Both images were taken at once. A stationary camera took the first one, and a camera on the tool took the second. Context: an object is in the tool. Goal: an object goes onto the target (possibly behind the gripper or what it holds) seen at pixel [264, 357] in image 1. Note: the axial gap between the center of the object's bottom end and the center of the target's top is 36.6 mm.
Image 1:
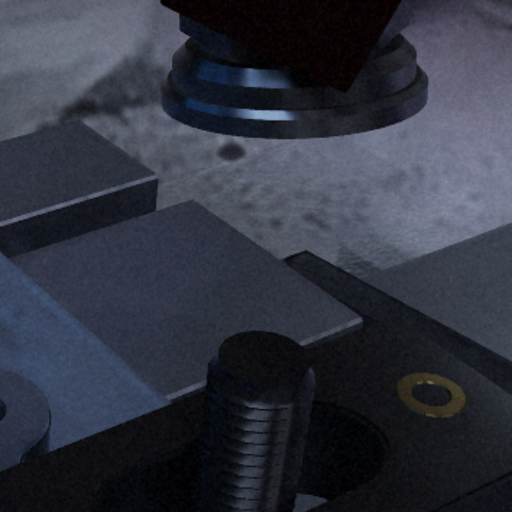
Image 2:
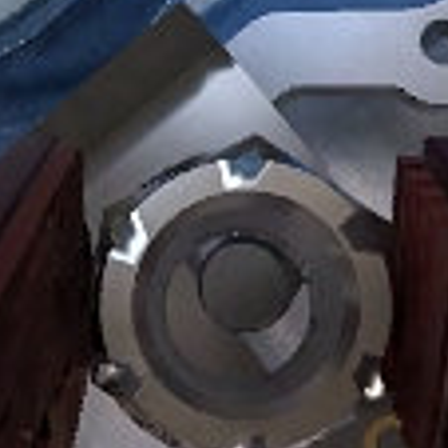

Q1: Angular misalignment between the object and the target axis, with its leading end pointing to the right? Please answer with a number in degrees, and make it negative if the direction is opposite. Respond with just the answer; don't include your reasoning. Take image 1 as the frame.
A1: 7

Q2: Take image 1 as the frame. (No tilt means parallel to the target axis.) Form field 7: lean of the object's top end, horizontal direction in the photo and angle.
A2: Left, 7°

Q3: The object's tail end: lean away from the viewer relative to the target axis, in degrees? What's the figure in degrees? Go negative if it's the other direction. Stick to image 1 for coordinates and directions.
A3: 8

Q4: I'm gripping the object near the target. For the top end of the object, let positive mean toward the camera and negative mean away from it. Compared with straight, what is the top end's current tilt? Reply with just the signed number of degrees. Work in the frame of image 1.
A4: -8

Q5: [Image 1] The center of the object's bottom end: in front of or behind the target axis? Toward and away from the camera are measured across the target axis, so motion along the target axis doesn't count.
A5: behind

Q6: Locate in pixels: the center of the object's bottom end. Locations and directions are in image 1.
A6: (292, 97)

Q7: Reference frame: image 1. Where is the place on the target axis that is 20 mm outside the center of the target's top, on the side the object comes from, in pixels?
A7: (282, 230)

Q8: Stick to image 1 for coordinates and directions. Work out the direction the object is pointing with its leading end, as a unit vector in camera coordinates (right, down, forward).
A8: [0.06, 0.90, 0.43]

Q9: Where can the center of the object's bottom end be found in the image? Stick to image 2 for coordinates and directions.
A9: (238, 307)

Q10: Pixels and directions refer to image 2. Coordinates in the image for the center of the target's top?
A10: (242, 286)

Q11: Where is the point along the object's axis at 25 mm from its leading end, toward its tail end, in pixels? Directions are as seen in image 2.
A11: (246, 305)

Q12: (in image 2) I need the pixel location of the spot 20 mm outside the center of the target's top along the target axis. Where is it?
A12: (223, 298)

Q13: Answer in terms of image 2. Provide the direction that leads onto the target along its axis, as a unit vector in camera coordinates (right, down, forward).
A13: [0.16, -0.01, 0.99]

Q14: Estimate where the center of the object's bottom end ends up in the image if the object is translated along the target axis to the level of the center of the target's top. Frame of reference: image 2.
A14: (268, 281)

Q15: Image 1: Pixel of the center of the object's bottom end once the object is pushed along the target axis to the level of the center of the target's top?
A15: (258, 340)
